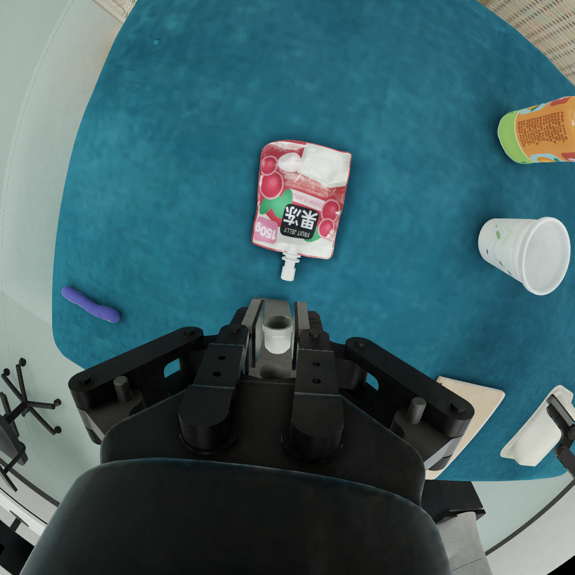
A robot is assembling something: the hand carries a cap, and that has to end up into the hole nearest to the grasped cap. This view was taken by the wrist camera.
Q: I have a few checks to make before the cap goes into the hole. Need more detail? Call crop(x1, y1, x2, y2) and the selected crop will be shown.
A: crop(170, 280, 330, 440)
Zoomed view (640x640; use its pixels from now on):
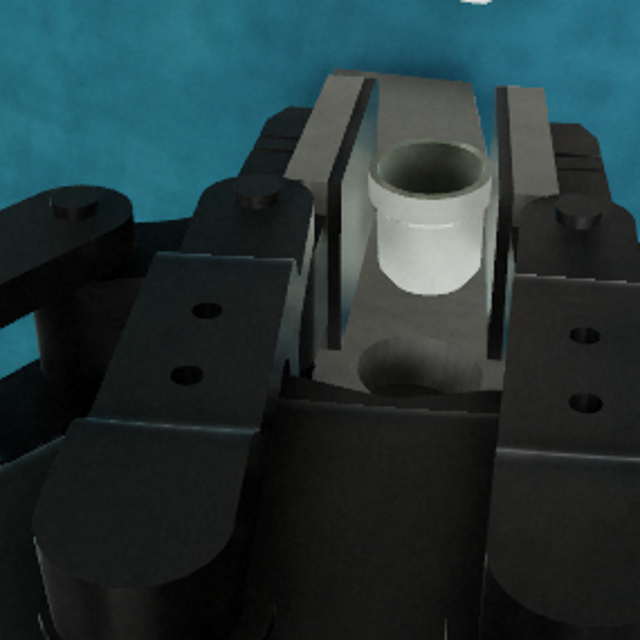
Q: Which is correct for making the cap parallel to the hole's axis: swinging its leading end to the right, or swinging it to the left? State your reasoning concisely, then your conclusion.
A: Leading end at (429, 270)
10 mm back along its center line: (430, 210)
If it were straight, that would be at (438, 208)
The difference has a component of 7.9 px to the left
At about 7.29 px/mm, that's 7.9 / 7.29 = 1.1 mm
Its rear end leans asin(1.1 / 10) = 6° that way, so its leading end points to the right
Answer: Left
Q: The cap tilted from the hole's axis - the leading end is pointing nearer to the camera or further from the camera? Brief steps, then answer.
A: Leading end at (429, 270)
10 mm back along its center line: (430, 210)
If it were straight, that would be at (438, 208)
The difference has a component of 2.5 px nearer to the camera
At about 3.31 px/mm, that's 2.5 / 3.31 = 0.8 mm
Its rear end leans asin(0.8 / 10) = 5° that way, so its leading end points further from the camera
Answer: Further
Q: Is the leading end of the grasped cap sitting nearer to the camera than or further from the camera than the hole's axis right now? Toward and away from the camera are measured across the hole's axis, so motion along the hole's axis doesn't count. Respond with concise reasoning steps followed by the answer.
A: Leading end at (429, 270), hole at (420, 372)
Gap along the axis ≈ 25.8 mm
Pushed straight in, it lands at (407, 413)
Its miss has a component of 42.6 px nearer to the camera
Scale that way ≈ 3.73 px/mm
Offset = 42.6 / 3.73 = 11.4 mm
Answer: Nearer
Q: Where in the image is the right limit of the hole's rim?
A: (485, 382)
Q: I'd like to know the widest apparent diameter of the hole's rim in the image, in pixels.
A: 128
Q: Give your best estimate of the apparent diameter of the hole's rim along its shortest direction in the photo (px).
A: 74
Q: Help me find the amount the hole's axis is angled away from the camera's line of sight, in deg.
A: 55
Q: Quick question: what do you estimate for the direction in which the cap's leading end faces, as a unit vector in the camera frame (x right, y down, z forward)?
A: [-0.03, 0.92, 0.38]
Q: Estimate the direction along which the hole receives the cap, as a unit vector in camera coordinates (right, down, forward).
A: [-0.14, 0.94, 0.31]
